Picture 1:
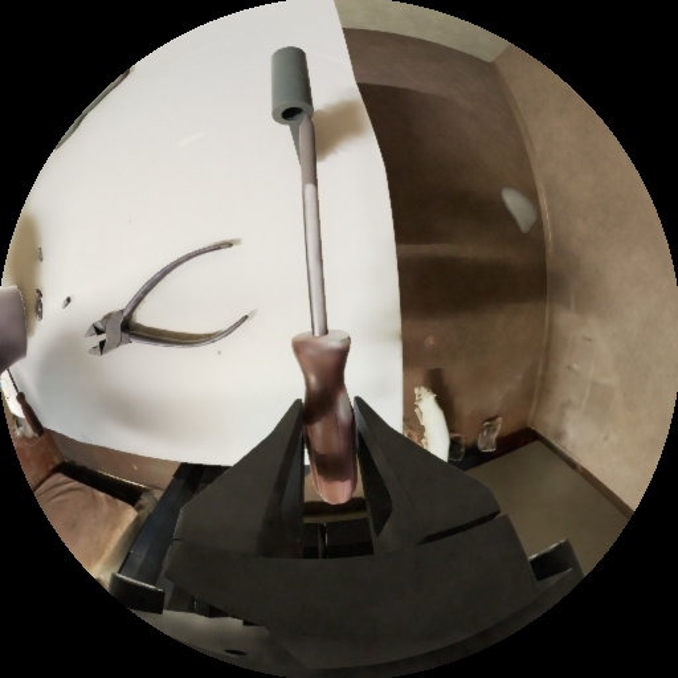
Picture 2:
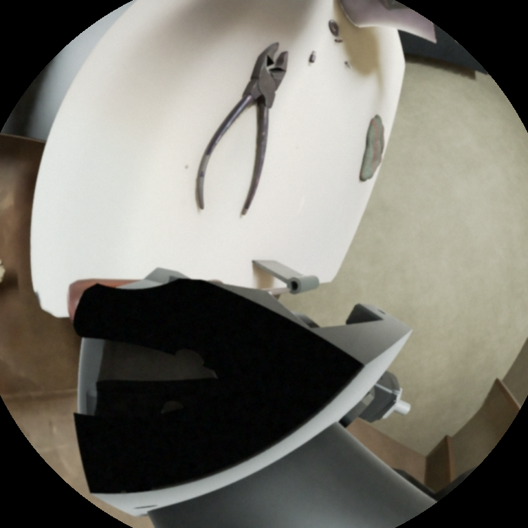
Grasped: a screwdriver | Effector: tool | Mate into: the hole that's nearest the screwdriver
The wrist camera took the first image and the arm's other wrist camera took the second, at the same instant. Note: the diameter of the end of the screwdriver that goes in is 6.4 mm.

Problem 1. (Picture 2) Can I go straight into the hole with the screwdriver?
No. Swing the screwdriver's rear end 3 degrees down in the image and 2 degrees away from the camera, pivoting on its leading end. Shift the screwdriver 3.4 mm up in the image and 5.1 mm toward the camera. Then guide it straight in.

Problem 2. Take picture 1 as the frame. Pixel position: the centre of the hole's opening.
(292, 114)

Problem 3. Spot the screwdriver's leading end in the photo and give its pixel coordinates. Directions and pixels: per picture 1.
(306, 114)

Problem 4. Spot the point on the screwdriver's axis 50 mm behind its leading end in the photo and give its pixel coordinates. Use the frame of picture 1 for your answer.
(311, 211)

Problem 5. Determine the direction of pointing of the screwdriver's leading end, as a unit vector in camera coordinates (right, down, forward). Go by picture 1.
[-0.07, -0.97, -0.23]

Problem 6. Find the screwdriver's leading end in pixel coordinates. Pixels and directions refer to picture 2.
(290, 289)

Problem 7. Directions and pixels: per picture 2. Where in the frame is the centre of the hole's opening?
(293, 285)

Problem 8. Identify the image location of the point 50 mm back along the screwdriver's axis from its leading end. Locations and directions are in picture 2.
(261, 292)

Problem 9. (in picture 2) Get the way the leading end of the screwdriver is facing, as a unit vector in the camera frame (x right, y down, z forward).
[0.59, 0.05, 0.81]

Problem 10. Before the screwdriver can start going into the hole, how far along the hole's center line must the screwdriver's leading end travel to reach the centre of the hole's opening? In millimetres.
0.1 mm

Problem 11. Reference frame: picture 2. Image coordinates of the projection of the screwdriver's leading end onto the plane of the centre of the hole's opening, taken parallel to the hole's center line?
(290, 289)

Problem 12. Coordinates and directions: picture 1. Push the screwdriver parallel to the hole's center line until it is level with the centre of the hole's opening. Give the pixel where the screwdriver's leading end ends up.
(306, 114)
